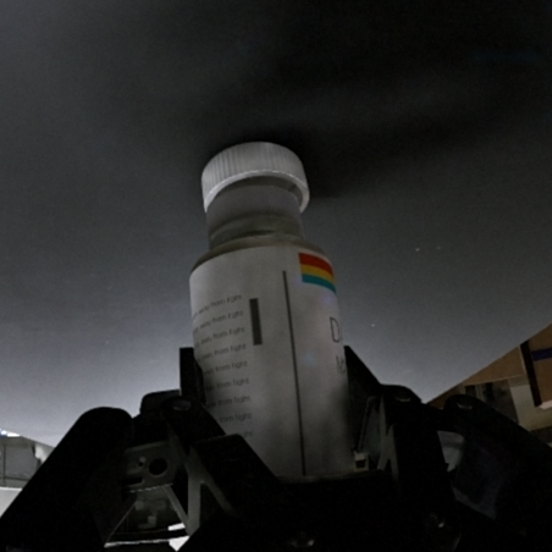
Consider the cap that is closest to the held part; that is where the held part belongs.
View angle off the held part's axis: 61°
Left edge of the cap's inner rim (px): (211, 211)
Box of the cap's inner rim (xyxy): [211, 175, 303, 228]
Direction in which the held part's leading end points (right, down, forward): [-0.05, -0.97, 0.25]
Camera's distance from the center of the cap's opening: 18.5 cm
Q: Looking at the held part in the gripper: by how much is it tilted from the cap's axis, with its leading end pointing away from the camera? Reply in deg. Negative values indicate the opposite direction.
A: -4
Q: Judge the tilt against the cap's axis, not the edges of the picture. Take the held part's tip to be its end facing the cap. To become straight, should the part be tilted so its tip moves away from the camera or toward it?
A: It should be tilted so its tip moves away from the camera.
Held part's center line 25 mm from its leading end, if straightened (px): (261, 269)
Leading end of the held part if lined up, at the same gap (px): (258, 210)
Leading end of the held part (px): (252, 210)
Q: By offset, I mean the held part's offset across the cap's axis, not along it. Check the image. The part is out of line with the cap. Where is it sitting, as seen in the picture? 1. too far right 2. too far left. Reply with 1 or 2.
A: 2
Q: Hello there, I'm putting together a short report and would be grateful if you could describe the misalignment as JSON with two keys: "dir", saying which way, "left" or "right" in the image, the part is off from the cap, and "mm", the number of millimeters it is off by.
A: {"dir": "left", "mm": 2.0}
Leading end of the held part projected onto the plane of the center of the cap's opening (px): (251, 204)
